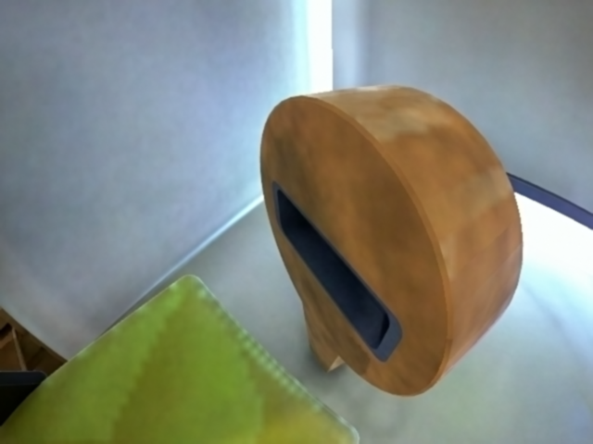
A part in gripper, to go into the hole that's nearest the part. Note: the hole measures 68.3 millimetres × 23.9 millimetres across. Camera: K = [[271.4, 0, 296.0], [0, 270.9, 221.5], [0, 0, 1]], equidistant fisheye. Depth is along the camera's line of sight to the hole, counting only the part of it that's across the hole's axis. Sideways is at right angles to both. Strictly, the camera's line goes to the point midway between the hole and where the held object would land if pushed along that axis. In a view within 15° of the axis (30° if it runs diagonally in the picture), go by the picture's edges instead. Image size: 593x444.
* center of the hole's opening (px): [321, 261]
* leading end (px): [267, 355]
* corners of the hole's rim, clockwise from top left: [276, 185], [393, 319], [375, 353], [281, 229]
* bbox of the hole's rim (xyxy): [276, 185, 393, 353]
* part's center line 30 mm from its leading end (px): [185, 421]
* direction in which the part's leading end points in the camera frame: [0.70, -0.52, 0.48]
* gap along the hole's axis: 30 mm
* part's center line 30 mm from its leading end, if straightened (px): [169, 393]
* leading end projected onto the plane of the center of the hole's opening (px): [358, 308]
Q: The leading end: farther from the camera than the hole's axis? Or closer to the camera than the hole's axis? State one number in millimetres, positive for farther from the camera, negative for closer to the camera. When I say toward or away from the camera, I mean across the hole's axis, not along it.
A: -11
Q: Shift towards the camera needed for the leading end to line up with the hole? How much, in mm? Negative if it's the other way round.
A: -11
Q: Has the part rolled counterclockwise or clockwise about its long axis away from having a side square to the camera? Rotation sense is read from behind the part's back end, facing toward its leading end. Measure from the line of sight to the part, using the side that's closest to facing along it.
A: counterclockwise
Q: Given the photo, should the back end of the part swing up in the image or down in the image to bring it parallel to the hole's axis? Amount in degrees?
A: up, 16°
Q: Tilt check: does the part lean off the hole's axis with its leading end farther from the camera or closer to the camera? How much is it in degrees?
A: farther, 6°
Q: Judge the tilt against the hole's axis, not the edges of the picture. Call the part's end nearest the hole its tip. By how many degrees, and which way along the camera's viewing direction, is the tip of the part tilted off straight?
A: 6° away from the camera
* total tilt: 17°
